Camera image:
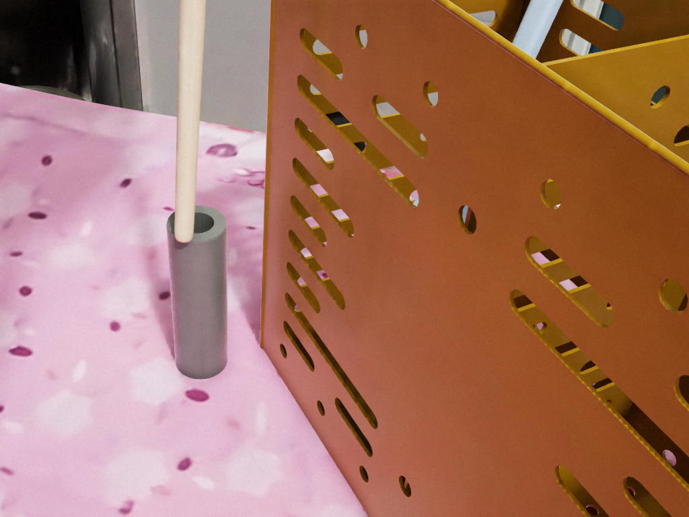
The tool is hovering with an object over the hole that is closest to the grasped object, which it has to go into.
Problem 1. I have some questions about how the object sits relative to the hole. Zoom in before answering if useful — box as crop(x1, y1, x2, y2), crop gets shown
crop(90, 150, 250, 310)
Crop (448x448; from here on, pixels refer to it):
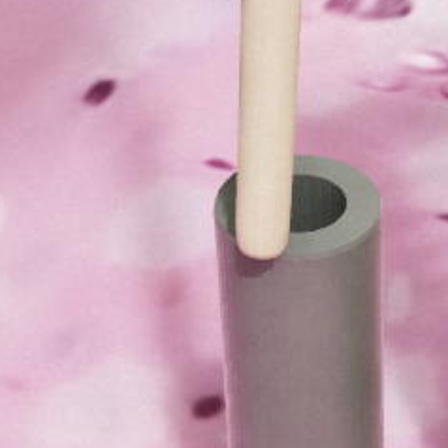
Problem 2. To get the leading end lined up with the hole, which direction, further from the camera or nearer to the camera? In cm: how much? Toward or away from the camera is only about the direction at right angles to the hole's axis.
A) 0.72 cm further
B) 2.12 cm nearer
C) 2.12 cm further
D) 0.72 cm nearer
A
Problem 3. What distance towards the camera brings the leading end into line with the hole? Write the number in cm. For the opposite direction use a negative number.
-0.72
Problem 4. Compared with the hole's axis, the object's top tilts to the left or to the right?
Right
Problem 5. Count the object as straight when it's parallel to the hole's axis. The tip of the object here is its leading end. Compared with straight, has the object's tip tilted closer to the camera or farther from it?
Closer to the camera.
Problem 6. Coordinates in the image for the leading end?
(261, 250)
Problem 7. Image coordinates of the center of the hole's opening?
(298, 203)
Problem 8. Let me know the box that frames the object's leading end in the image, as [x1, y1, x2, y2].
[235, 236, 287, 264]
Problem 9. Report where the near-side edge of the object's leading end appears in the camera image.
(262, 264)
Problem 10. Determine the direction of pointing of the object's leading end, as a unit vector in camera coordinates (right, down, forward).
[-0.14, 0.83, 0.54]
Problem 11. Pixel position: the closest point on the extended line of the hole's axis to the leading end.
(298, 199)
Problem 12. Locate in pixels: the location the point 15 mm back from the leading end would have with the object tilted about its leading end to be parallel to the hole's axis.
(255, 109)
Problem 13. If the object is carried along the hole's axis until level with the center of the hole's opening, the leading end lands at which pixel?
(262, 254)
